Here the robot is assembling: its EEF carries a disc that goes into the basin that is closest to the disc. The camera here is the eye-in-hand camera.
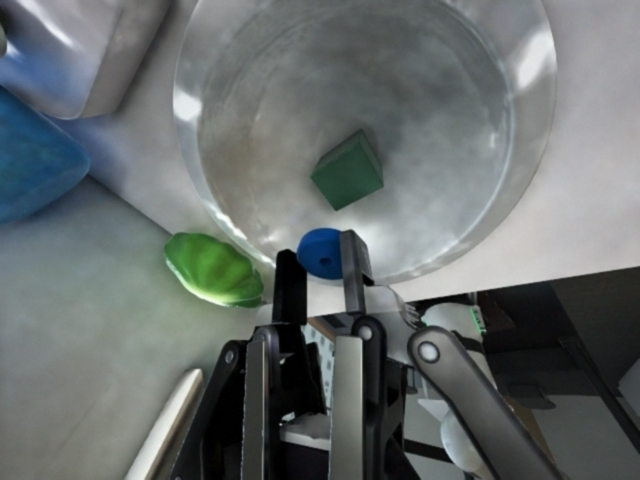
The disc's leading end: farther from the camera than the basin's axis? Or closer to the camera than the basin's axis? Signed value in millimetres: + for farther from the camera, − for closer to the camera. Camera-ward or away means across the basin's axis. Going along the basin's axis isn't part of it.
28.8

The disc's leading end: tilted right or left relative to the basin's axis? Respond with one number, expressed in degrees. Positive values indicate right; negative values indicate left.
1

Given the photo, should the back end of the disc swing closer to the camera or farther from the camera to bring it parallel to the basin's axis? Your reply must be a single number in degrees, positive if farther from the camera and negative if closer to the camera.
-1

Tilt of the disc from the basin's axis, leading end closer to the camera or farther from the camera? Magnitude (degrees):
Closer, 1°

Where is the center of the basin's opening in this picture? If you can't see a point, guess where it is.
x=336, y=198

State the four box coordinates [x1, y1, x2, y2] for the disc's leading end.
[300, 226, 360, 268]

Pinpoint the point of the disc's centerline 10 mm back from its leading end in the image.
x=326, y=262

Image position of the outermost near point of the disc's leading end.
x=333, y=227

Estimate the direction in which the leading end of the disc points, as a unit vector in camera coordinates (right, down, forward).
[0.18, -0.69, 0.70]

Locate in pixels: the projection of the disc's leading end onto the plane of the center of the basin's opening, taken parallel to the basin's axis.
x=331, y=238

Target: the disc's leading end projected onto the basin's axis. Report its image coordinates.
x=335, y=209
